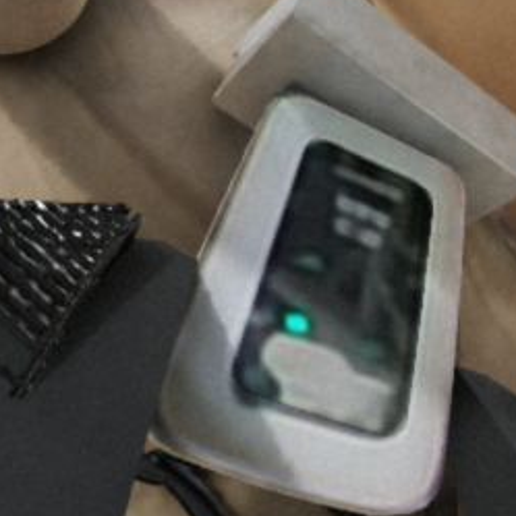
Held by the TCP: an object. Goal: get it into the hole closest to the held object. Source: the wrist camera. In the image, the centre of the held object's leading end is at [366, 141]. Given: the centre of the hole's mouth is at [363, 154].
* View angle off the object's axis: 46°

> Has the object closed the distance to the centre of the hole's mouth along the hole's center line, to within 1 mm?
Yes
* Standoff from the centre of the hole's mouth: 0.5 mm
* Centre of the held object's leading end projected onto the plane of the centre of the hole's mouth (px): [367, 140]
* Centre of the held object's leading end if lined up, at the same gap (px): [363, 156]

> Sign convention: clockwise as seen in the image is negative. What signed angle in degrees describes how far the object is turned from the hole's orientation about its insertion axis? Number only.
11

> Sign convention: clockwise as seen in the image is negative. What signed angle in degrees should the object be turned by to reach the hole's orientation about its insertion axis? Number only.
-11

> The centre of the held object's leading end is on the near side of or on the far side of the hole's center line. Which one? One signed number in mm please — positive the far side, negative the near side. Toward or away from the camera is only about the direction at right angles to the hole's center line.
-6.4
